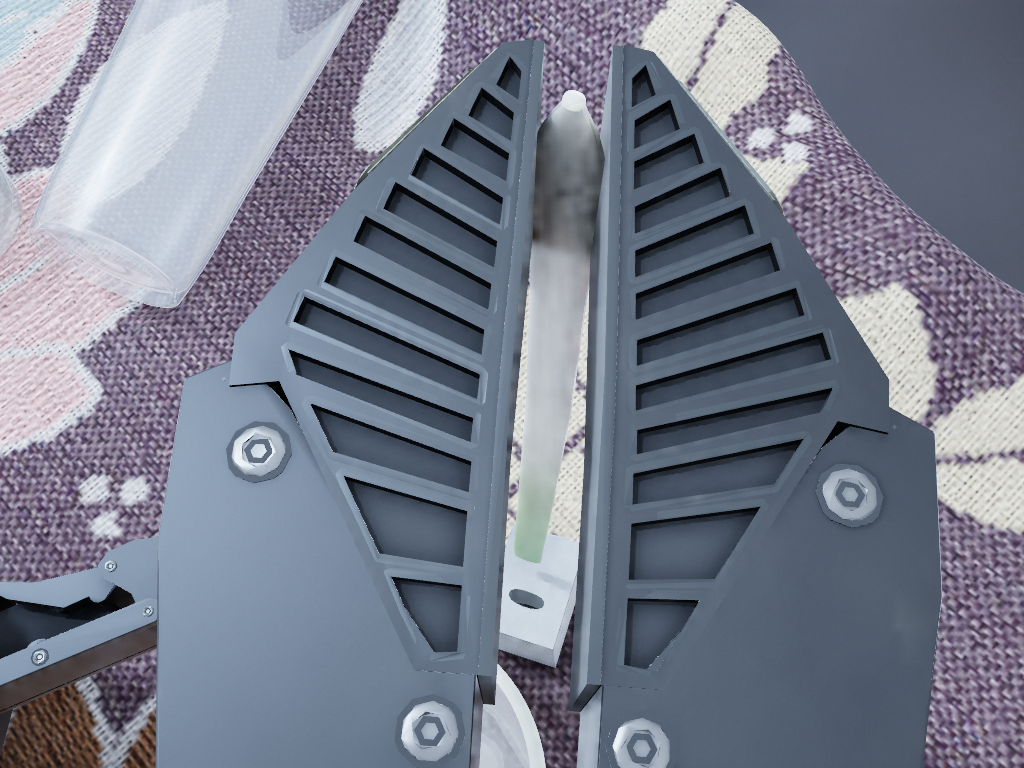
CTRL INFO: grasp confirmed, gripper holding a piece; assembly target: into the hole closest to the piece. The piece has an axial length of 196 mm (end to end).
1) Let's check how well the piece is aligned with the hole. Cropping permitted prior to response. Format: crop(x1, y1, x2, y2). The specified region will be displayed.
crop(450, 500, 570, 620)
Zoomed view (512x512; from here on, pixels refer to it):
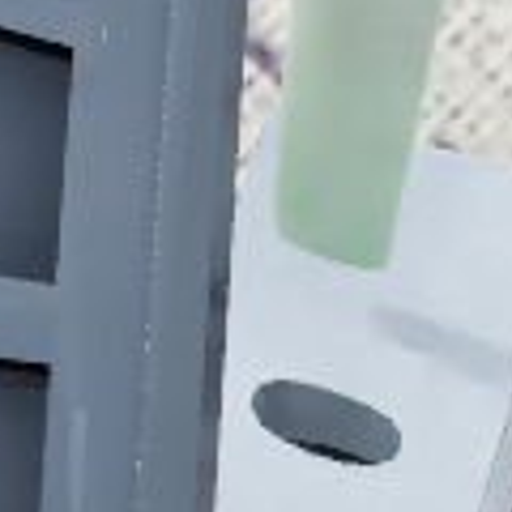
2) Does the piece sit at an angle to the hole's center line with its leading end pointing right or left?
left
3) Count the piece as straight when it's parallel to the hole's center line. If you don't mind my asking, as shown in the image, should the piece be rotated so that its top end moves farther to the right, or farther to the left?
Its top end should move 3.8° farther to the left.
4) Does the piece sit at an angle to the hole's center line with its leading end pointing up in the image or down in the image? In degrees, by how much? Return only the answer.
0.2° up
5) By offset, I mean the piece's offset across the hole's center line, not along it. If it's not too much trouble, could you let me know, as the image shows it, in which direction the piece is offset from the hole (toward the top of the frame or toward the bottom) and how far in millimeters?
Toward the top of the frame, 9.4 mm
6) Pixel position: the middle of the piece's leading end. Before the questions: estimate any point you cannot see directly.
(328, 247)
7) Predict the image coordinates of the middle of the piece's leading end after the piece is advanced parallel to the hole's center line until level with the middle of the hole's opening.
(336, 288)
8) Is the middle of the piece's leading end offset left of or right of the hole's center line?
right
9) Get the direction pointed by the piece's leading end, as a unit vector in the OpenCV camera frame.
[-0.01, 0.40, 0.92]
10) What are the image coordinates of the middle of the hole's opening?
(325, 423)
